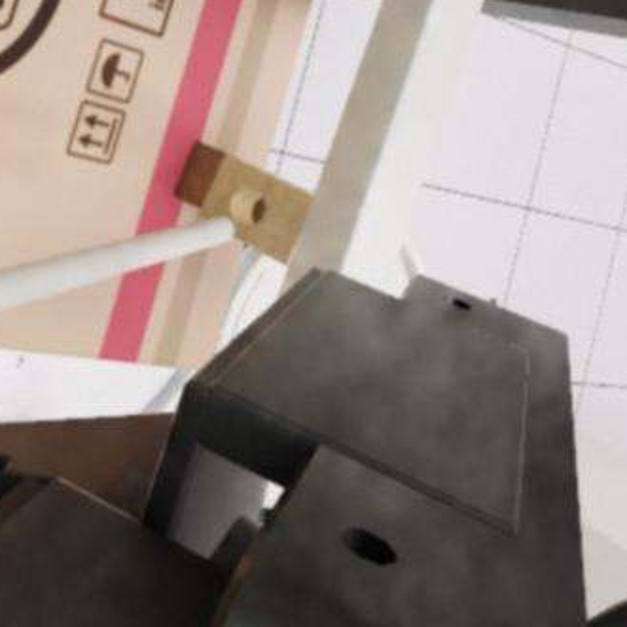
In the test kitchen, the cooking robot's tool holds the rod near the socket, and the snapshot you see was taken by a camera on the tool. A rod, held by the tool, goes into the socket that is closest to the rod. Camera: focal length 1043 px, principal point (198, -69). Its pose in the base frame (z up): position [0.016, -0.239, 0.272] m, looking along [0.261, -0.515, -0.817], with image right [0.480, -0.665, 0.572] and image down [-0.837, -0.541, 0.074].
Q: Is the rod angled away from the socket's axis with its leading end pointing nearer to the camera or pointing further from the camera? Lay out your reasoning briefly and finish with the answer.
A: Leading end at (221, 229)
50 mm back along its center line: (139, 251)
If it were straight, that would be at (132, 204)
The difference has a component of 17.7 px nearer to the camera
At about 3.58 px/mm, that's 17.7 / 3.58 = 4.9 mm
Its back end leans asin(4.9 / 50) = 6° that way, so its leading end points further from the camera
=> further
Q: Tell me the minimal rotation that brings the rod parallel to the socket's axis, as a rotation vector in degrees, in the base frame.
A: [-7, 3, -10]
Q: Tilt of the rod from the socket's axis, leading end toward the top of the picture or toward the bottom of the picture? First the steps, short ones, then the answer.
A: Leading end at (221, 229)
50 mm back along its center line: (139, 251)
If it were straight, that would be at (132, 204)
The difference has a component of 43.2 px toward the bottom of the picture
At about 4.33 px/mm, that's 43.2 / 4.33 = 10.0 mm
Its back end leans asin(10.0 / 50) = 12° that way, so its leading end points toward the top of the picture
=> up
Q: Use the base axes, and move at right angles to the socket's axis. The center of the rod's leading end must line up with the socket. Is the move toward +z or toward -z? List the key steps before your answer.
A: Move toward the bottom of the picture ≈ -8.0 mm, along [-0.98, -0.18, 0.10]
Move further from the camera ≈ -2.9 mm, along [-0.16, 0.36, -0.92]
z: -8.0 × 0.1 + -2.9 × -0.92 = 1.9 mm
=> +z
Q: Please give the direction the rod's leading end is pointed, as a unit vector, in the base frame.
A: [0.31, -0.82, -0.49]
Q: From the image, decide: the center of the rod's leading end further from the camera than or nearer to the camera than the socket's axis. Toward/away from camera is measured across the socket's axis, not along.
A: further
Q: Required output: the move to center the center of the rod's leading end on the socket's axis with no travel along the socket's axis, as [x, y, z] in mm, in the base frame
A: [8.3, 0.4, 1.9]
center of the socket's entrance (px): (247, 206)
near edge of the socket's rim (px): (264, 211)
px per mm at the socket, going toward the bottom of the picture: 3.6
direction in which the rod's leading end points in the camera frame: [0.41, 0.15, 0.90]
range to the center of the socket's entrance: 30.9 cm
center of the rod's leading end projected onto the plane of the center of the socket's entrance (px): (230, 231)
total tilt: 13°
